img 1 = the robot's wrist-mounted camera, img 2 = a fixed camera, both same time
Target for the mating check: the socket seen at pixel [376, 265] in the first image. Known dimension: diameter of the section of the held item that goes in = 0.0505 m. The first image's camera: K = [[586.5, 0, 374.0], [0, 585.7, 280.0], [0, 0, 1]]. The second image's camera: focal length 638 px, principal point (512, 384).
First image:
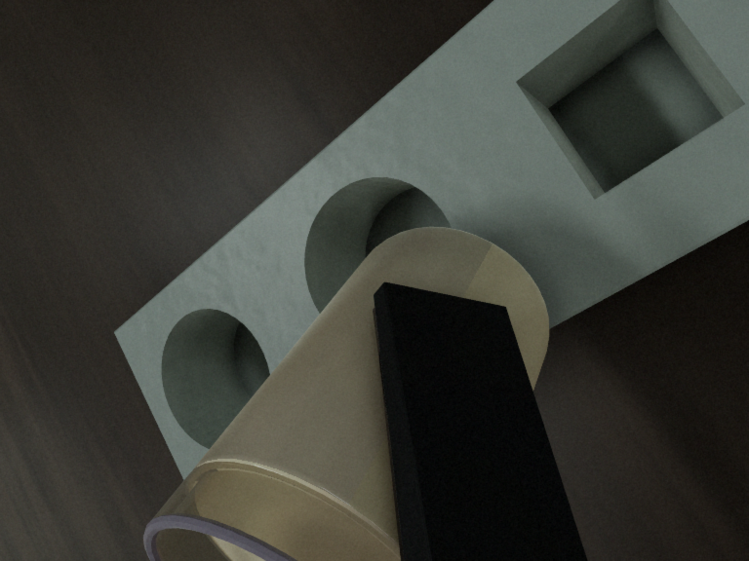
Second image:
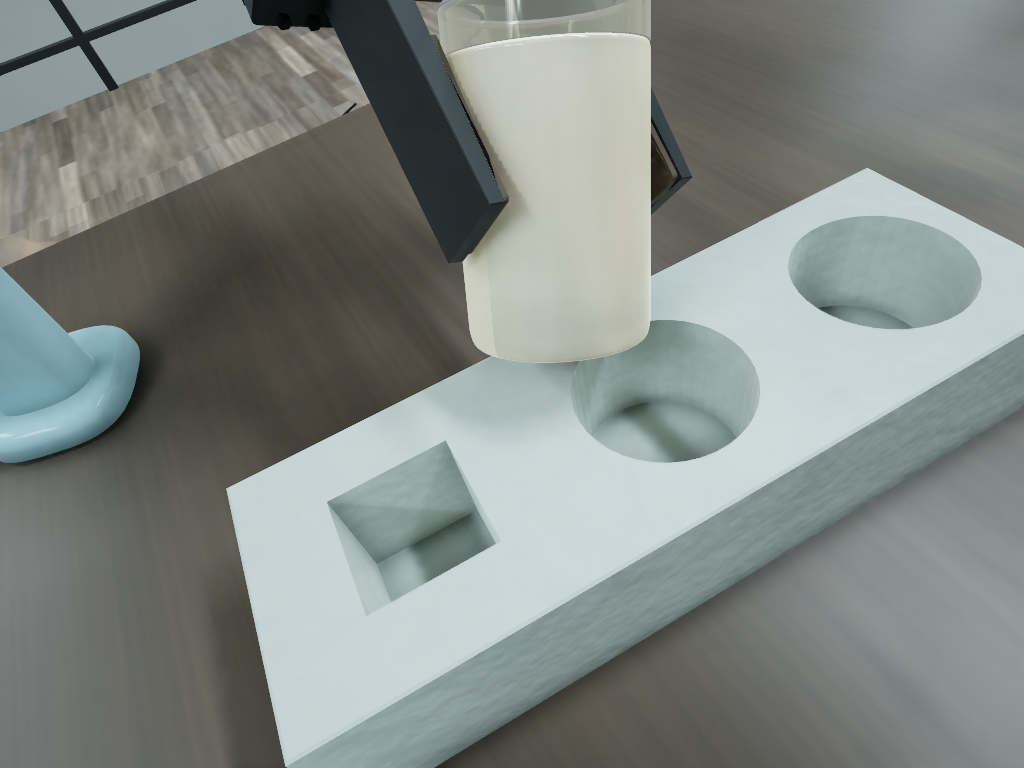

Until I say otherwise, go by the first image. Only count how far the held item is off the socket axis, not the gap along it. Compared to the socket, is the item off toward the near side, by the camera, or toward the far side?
Toward the near side, 25 mm.
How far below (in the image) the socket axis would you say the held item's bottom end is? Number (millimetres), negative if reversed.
+16
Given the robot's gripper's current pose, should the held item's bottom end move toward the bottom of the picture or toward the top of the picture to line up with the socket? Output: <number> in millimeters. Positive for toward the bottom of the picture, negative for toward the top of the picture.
-16
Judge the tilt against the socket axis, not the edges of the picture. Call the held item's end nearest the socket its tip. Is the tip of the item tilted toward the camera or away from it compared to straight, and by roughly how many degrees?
Toward the camera, 9.8°
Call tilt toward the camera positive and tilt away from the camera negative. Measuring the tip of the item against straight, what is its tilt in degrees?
+9.8°
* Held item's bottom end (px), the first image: (452, 307)
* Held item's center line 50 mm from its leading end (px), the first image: (366, 459)
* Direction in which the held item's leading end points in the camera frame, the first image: [0.43, -0.57, 0.70]
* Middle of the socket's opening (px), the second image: (662, 384)
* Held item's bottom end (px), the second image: (559, 336)
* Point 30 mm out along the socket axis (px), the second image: (661, 306)
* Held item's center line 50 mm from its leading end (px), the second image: (550, 149)
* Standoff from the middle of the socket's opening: 12 mm
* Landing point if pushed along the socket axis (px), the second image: (564, 363)
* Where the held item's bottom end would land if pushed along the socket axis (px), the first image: (467, 302)
